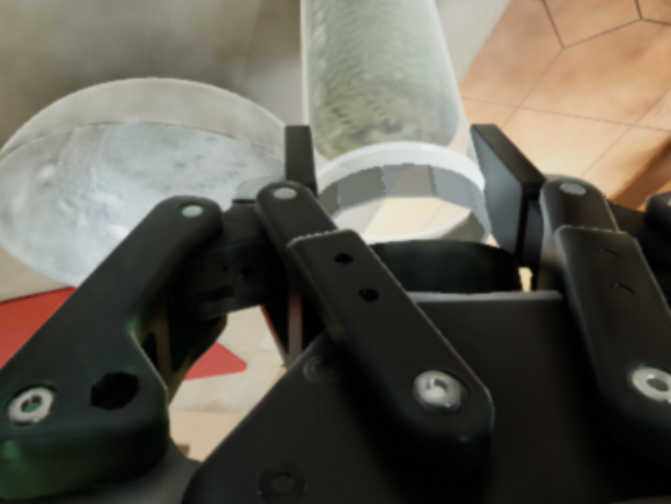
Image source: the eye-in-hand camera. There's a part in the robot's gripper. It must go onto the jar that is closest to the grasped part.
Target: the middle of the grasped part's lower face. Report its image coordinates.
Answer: [407, 270]
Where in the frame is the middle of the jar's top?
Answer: [399, 241]
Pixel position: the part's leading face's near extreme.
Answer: [401, 239]
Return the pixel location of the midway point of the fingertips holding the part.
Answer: [386, 153]
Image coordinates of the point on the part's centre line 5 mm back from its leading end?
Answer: [409, 291]
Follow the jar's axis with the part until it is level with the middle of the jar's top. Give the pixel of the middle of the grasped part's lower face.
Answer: [402, 240]
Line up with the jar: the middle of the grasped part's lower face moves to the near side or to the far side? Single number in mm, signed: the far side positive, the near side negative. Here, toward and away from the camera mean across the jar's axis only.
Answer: 1
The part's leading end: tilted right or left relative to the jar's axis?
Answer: Right
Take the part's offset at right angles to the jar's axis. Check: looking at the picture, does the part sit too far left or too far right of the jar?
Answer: Too far right
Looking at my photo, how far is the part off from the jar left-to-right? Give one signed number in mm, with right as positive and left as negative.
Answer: +1 mm
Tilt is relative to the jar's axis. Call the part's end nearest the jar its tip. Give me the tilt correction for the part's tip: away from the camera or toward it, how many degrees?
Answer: Away from the camera, 12°
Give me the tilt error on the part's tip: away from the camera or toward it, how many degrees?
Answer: Toward the camera, 12°
